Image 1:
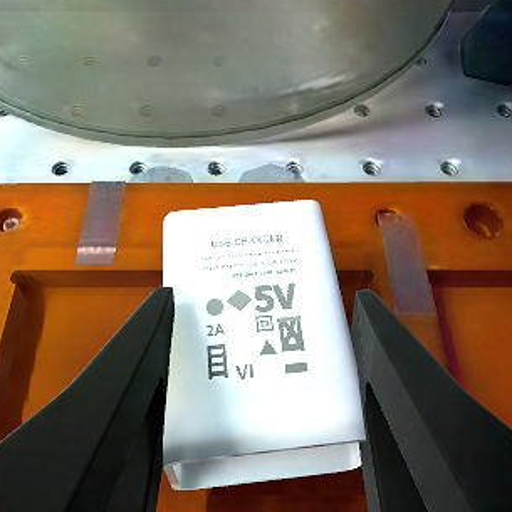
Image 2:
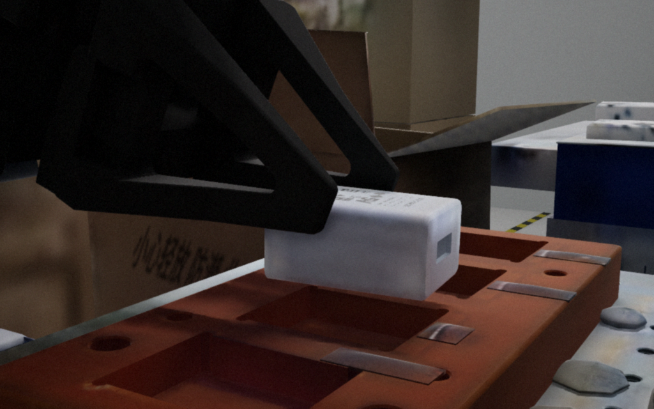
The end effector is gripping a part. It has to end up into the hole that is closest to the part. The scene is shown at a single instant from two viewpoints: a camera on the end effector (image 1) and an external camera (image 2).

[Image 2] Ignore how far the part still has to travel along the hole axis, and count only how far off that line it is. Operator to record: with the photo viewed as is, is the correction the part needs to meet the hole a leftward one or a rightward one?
Leftward
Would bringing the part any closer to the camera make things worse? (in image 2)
No
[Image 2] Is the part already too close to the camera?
No
